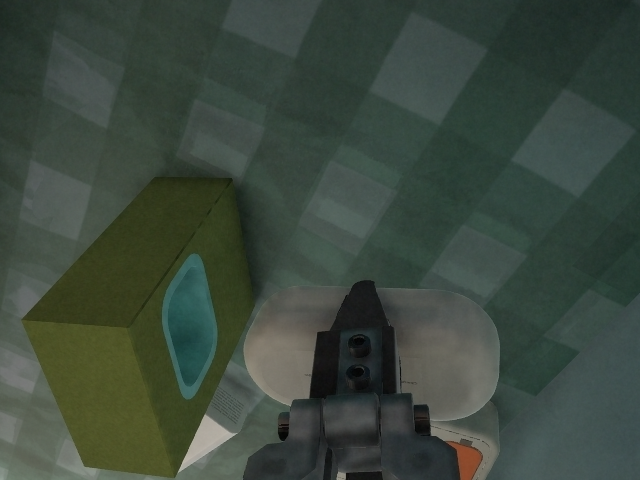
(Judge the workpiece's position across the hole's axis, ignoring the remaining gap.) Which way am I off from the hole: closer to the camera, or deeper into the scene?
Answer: Closer to the camera.

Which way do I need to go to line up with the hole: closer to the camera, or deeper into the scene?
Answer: Deeper into the scene.

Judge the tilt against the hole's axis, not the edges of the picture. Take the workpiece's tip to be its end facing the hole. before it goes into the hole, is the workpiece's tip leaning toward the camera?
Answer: no

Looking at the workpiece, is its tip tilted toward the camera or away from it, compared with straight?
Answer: away

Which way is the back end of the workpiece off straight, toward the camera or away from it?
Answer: Toward the camera, by 4.8°.

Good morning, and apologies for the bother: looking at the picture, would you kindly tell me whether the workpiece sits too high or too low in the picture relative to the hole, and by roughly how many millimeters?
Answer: Too low, by 4.5 mm

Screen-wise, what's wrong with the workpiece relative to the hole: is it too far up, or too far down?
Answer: It's too far down on the screen.
